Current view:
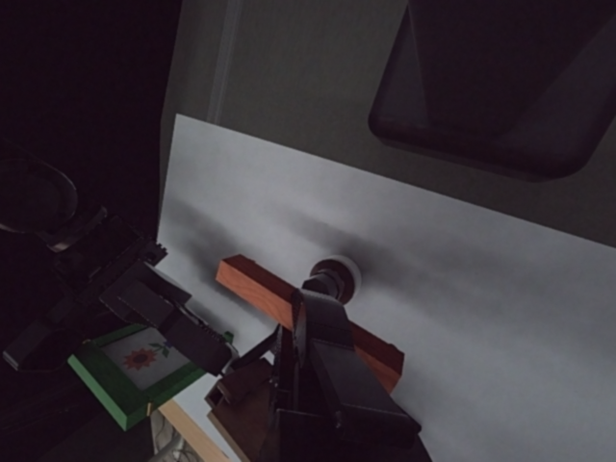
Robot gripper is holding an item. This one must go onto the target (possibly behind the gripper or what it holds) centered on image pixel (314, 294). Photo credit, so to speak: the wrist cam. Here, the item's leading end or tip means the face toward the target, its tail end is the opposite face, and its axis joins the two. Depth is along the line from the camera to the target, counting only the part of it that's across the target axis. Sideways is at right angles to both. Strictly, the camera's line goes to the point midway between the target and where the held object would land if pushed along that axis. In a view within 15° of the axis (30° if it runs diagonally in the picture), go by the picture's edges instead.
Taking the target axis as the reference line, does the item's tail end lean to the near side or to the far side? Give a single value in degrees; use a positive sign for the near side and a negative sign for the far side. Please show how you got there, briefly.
Leading end at [315, 299]
10 mm back along its center line: [311, 303]
If it were straight, that would be at [310, 303]
The difference has a component of 0.1 px to the near side
At about 0.97 px/mm, that's 0.1 / 0.97 = 0.1 mm
Its tail end leans asin(0.1 / 10) = 1° that way, so its leading end points to the far side
So: 1
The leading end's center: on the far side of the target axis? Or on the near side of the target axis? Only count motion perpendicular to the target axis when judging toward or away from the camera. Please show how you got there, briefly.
Leading end at [315, 299], target at [314, 294]
Gap along the axis ≈ 6.1 mm
Pushed straight on, it lands at [318, 297]
Its miss has a component of 2.0 px to the near side
Scale that way ≈ 0.92 px/mm
Offset = 2.0 / 0.92 = 2.2 mm
So: Near side
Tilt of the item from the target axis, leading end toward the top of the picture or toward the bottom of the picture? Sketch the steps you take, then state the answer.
Leading end at [315, 299]
10 mm back along its center line: [311, 303]
If it were straight, that would be at [310, 303]
The difference has a component of 0.7 px toward the bottom of the picture
At about 1.2 px/mm, that's 0.7 / 1.2 = 0.6 mm
Its tail end leans asin(0.6 / 10) = 3° that way, so its leading end points toward the top of the picture
So: Up
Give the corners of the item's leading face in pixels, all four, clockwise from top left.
[254, 259], [395, 344], [392, 349], [252, 263]
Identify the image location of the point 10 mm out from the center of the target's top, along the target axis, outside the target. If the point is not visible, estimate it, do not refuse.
[309, 298]
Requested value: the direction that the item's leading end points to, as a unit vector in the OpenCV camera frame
[0.43, -0.13, 0.89]
